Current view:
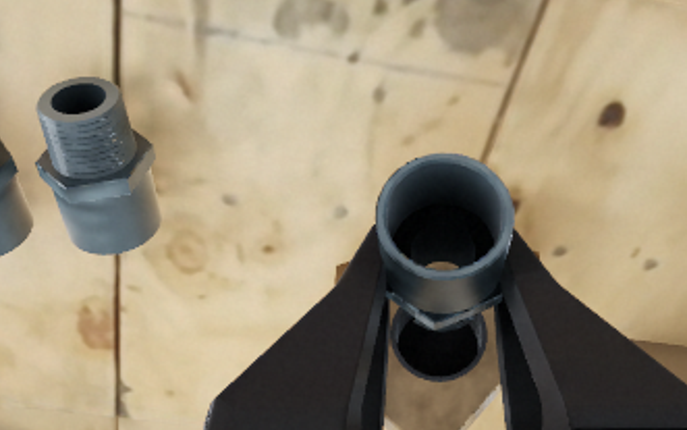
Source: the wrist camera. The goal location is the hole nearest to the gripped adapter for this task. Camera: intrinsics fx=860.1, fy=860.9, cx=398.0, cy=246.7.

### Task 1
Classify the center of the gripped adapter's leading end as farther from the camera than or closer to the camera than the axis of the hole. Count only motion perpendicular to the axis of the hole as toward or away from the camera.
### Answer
farther
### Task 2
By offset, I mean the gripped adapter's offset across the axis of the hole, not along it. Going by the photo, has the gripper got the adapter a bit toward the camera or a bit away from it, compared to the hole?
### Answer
A bit away from the camera, 2.7 mm.
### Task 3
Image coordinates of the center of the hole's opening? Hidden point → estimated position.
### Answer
(438, 333)
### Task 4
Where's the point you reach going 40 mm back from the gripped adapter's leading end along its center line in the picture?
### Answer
(444, 218)
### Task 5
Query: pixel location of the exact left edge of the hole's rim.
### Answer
(395, 330)
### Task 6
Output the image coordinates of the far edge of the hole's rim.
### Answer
(441, 292)
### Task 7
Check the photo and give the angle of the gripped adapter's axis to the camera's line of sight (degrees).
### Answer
19 deg
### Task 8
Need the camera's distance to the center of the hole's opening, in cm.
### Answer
22.4 cm
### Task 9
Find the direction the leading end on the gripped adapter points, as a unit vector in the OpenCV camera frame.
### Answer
[0.03, 0.37, 0.93]
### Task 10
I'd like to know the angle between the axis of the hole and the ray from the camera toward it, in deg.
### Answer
15 deg
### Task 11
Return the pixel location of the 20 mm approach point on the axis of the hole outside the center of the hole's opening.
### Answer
(440, 311)
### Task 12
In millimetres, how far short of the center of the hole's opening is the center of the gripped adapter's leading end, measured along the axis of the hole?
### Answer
29.2 mm
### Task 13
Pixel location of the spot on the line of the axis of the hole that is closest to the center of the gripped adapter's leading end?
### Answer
(441, 300)
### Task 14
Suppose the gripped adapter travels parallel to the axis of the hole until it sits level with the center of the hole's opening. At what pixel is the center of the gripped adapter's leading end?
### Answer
(438, 323)
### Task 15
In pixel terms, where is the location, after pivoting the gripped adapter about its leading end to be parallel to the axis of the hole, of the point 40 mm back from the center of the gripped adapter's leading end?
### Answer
(446, 221)
